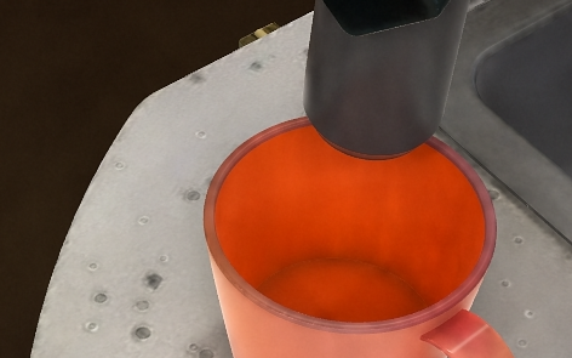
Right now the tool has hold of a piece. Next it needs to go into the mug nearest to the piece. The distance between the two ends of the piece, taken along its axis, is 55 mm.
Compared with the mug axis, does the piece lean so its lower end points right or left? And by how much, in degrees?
left, 3°
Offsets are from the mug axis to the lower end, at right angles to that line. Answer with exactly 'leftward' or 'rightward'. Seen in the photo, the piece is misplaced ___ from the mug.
rightward
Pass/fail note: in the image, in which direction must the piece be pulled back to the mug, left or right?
Left
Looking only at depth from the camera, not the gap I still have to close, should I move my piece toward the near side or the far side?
Toward the near side.
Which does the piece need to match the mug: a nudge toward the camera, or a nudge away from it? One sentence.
It needs a nudge toward the camera.
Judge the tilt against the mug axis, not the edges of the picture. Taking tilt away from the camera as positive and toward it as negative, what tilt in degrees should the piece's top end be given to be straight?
+2°
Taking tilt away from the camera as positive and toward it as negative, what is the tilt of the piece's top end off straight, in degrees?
-2°
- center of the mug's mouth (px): [349, 215]
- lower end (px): [370, 116]
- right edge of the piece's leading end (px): [431, 124]
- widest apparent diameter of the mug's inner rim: 272 px
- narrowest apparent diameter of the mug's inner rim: 201 px
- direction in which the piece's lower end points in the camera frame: [-0.06, 0.62, 0.78]
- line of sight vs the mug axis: 42°
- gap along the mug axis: 5.9 mm
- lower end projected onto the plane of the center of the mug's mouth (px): [367, 136]
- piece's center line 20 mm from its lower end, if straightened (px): [377, 42]
